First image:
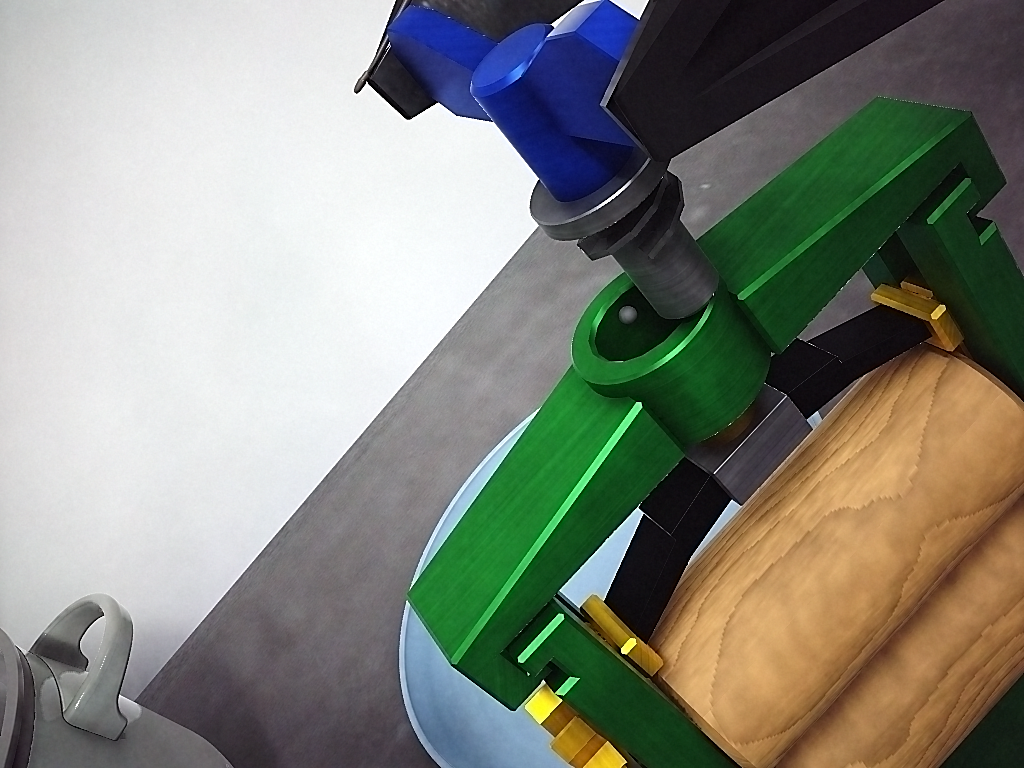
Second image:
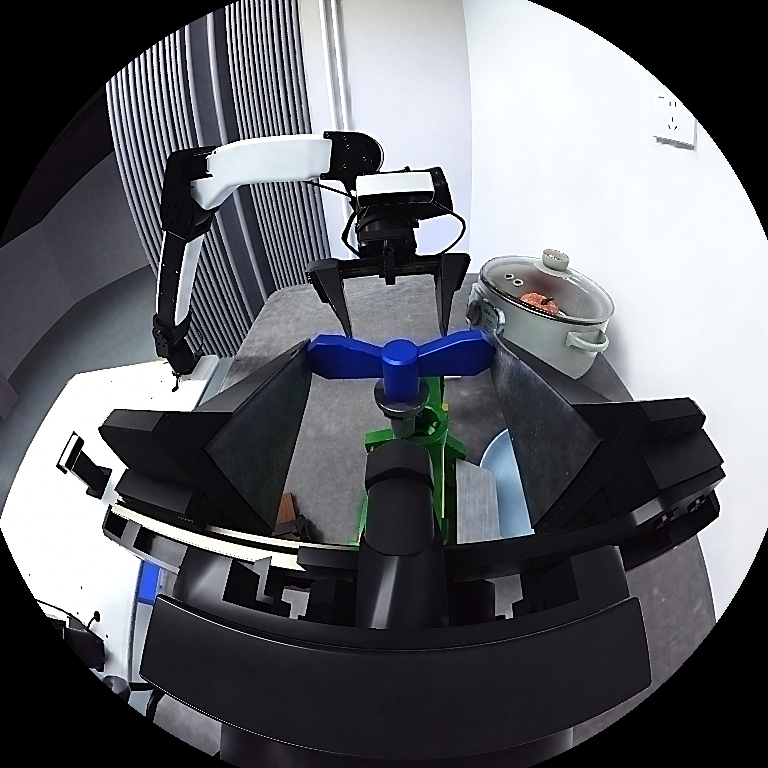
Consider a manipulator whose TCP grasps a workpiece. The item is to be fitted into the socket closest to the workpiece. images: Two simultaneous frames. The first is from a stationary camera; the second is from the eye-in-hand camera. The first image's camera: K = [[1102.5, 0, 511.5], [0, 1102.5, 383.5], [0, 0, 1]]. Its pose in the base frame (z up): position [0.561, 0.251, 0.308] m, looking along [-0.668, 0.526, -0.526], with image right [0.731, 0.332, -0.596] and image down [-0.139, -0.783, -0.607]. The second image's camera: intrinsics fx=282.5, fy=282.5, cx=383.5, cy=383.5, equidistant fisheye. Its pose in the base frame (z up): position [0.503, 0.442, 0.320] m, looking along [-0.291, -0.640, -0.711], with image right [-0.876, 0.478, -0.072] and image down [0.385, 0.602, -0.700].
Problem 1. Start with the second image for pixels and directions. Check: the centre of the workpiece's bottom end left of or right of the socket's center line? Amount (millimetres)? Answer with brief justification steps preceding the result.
Lower end at (403, 429), socket at (420, 420)
Gap along the axis ≈ 0.7 mm
Pushed straight in, it lands at (403, 430)
Its miss has a component of 17.1 px left
Scale that way ≈ 1.92 px/mm
Offset = 17.1 / 1.92 = 8.9 mm
So: left, 8.9 mm
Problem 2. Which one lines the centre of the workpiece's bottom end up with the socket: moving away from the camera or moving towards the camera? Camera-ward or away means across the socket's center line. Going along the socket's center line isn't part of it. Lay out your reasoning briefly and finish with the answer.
The second image: lower end at (403, 429), socket at (420, 420)
The first image: lower end at (691, 297), socket at (640, 314)
Let g be the gap along the axis, d the offset away from the second image's camera, and s the offset to the right in the second image
s ≈ -8.9 mm
In the second image it looks -5.0 mm out along the axis: 0.6 g + 0.8 d + 0.04 s = -5.0
In the first image it looks -3.3 mm out along the axis: 0.83 g - 0.14 d + 0.53 s = -3.3
Solving: g = 0.6 mm, d = -6.3 mm
So: away
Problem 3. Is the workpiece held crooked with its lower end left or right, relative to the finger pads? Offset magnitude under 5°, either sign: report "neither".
neither
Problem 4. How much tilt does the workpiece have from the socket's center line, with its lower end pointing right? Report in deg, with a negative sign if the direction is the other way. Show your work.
Lower end at (403, 429)
50 mm back along its center line: (400, 354)
If it were straight, that would be at (400, 353)
The difference has a component of 0.2 px right
At about 2.62 px/mm, that's 0.2 / 2.62 = 0.1 mm
Its rear end leans asin(0.1 / 50) = 0° that way
So: 0
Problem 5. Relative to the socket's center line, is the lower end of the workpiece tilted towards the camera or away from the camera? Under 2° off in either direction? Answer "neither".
neither
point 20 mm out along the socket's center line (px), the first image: (575, 236)
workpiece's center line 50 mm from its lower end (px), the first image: (517, 67)
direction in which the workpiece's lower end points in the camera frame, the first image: [0.59, 0.62, 0.52]
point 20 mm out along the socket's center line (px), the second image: (421, 394)
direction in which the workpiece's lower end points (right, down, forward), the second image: [0.07, 0.69, 0.72]
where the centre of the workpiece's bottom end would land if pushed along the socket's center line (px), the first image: (693, 300)
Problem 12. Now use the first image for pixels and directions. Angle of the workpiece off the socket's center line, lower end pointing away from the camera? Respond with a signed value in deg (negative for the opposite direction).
0
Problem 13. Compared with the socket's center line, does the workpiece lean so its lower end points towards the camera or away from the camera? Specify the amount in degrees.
0°
